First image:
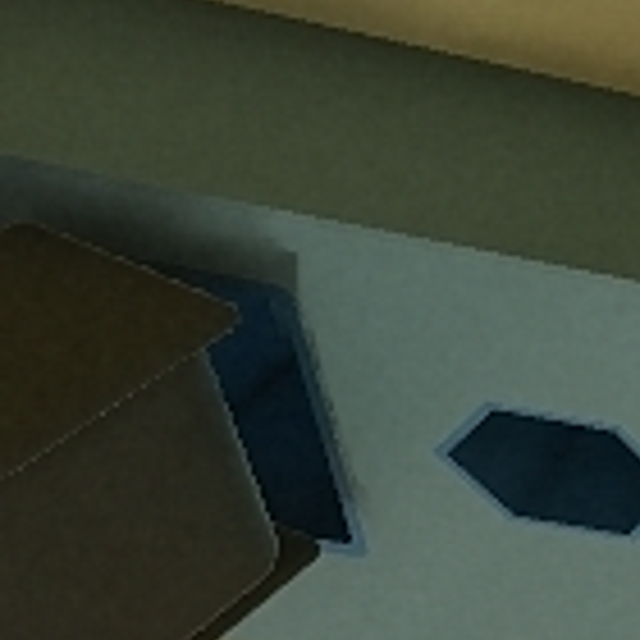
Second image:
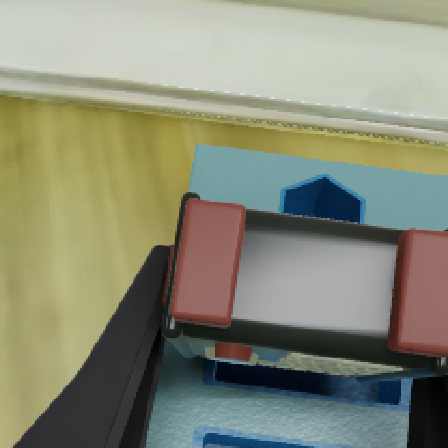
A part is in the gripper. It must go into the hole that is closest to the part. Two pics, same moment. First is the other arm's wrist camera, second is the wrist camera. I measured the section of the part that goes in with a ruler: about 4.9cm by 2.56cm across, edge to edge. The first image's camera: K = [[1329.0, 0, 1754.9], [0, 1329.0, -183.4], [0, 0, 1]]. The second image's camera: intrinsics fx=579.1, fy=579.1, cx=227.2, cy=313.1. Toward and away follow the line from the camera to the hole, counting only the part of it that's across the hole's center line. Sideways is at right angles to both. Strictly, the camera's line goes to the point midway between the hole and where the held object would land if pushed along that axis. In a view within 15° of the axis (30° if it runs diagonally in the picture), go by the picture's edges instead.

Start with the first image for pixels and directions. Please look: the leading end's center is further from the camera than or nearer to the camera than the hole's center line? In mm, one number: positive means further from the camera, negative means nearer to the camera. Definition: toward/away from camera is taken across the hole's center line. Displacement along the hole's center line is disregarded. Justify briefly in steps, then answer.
The first image: leading end at (199, 388), hole at (195, 409)
The second image: leading end at (279, 323), hole at (310, 345)
Let g be the gap along the axis, d the offset away from the first image's camera, and s the offset downward in the first image
s ≈ -1.5 mm
In the first image it looks -1.8 mm out along the axis: 0.91 g + 0.4 d = -1.8
In the second image it looks -9.9 mm across the axis (right is positive): 0.98 d + 0.18 s = -9.9
Solving: g = 2.3 mm, d = -9.8 mm
So: -9.8

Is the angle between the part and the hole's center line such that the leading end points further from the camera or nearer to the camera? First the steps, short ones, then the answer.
If it were straight, the part would be seen about 66° from end-on
It's seen about 73° from end-on
Its tail end leans 73 - 66 = 7° further from the camera, so its leading end points nearer to the camera
So: nearer

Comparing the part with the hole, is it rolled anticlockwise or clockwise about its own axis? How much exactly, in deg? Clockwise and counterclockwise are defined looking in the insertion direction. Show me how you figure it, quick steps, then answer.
Across its leading end, its midline runs from (100, 347) to (298, 429)
Matched to the hole, that would run from (100, 347) to (298, 429)
So it's rolled about 0°
So: 0°

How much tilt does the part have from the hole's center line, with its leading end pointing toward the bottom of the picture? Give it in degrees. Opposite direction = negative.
10

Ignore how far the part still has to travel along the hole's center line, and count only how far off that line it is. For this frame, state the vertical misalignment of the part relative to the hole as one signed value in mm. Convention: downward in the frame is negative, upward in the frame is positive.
+1.5 mm

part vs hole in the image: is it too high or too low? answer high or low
high
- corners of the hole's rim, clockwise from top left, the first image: (5, 247), (280, 300), (354, 545), (119, 507)
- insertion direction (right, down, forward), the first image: [-0.01, -0.51, 0.86]
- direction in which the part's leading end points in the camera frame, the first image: [0.19, -0.45, 0.88]
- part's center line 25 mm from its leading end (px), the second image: (291, 309)
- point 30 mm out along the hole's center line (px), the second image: (332, 306)
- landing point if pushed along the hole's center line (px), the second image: (278, 326)
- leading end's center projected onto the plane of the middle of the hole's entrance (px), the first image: (219, 370)
